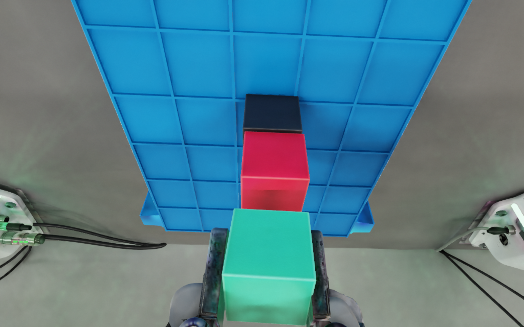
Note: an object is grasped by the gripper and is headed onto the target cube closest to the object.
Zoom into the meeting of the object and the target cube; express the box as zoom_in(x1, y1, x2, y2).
zoom_in(180, 87, 420, 327)
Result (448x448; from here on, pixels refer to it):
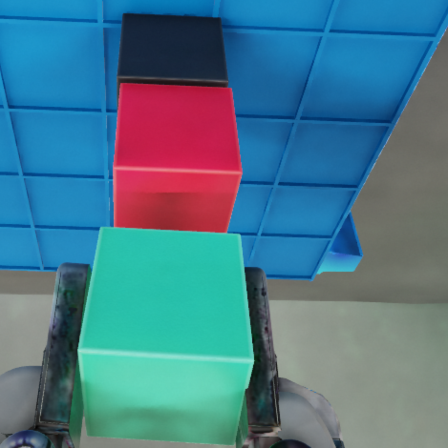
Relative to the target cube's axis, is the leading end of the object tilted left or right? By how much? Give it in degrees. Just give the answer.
Right, 2°
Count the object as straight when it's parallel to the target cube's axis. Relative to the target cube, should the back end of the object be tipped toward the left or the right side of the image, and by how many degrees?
Toward the right side, 2 degrees
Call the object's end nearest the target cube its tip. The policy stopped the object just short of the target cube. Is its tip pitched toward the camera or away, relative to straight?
Its tip is pitched away from the camera.
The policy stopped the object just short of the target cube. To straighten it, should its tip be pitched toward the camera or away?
Its tip should be pitched toward the camera.
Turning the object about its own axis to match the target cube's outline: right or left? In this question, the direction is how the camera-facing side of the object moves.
Right
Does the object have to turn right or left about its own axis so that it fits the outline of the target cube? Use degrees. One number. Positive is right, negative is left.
2
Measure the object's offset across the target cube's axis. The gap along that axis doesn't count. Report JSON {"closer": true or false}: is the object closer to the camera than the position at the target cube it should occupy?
{"closer": false}
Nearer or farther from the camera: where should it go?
nearer
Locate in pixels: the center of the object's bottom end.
(167, 275)
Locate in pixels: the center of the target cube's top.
(173, 208)
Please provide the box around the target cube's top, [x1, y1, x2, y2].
[112, 167, 243, 243]
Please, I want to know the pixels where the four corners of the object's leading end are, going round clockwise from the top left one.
(100, 225), (240, 232), (226, 319), (104, 312)
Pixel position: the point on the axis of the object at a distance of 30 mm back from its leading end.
(163, 381)
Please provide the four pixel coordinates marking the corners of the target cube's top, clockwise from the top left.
(112, 167), (243, 172), (225, 243), (113, 239)
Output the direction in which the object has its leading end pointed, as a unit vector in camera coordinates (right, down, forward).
[0.05, -0.59, 0.81]
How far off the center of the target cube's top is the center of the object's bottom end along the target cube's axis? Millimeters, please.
20.9 mm
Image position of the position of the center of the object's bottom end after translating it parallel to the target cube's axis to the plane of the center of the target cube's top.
(167, 211)
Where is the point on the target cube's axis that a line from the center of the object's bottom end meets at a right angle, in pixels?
(174, 273)
